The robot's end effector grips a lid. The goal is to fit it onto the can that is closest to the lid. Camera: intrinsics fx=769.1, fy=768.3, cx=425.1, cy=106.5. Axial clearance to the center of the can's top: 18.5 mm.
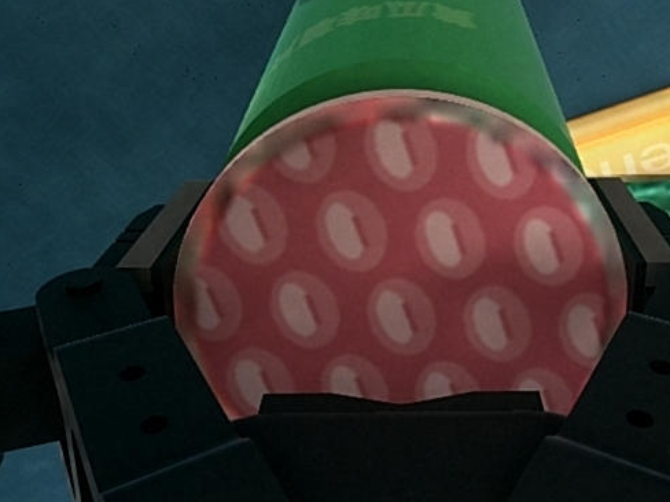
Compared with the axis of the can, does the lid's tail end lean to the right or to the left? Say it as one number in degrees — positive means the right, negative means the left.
0
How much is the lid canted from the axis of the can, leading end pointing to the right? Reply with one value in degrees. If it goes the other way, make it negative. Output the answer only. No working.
0
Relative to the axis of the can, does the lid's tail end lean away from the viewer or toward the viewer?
Toward
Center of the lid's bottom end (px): (402, 303)
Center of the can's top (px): (403, 235)
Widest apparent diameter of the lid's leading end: 441 px
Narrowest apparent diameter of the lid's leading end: 400 px
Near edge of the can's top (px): (403, 56)
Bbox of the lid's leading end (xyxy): [181, 89, 621, 490]
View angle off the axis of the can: 34°
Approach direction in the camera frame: [-0.03, -0.41, 0.91]
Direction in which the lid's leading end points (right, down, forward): [-0.02, -0.24, 0.97]
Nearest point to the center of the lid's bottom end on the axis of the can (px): (403, 301)
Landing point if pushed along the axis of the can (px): (402, 238)
